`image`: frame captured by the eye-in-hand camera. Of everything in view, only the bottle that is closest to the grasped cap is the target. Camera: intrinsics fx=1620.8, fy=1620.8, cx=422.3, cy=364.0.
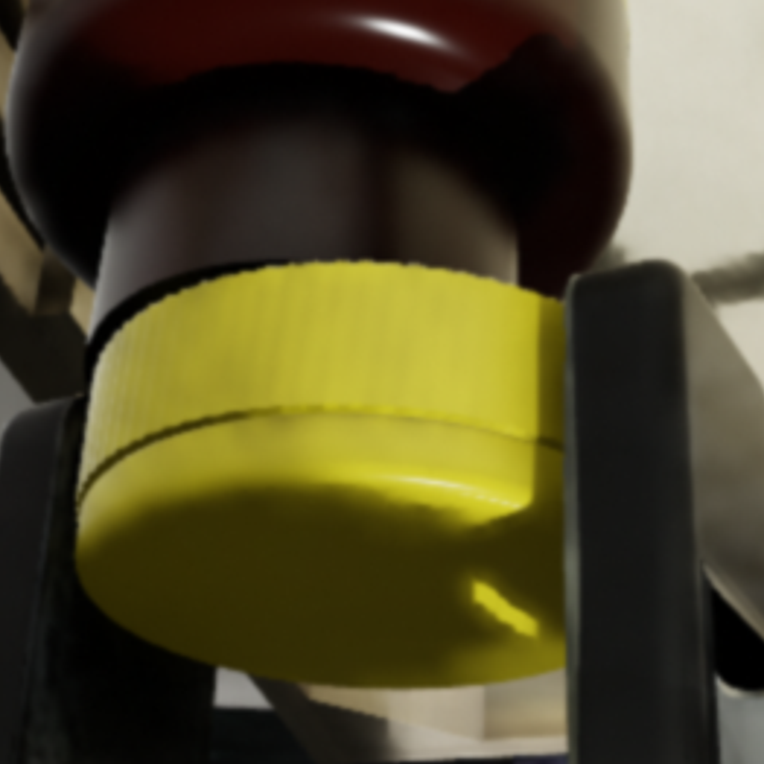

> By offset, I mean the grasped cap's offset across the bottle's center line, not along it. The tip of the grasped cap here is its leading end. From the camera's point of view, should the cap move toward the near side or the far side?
Toward the far side.
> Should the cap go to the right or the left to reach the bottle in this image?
The left
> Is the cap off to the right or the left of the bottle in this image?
The right
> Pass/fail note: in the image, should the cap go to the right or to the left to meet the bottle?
To the left
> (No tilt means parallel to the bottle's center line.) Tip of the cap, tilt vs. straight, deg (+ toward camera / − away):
4.6°
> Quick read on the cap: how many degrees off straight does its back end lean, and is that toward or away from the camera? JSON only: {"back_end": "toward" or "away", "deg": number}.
{"back_end": "away", "deg": 4.6}
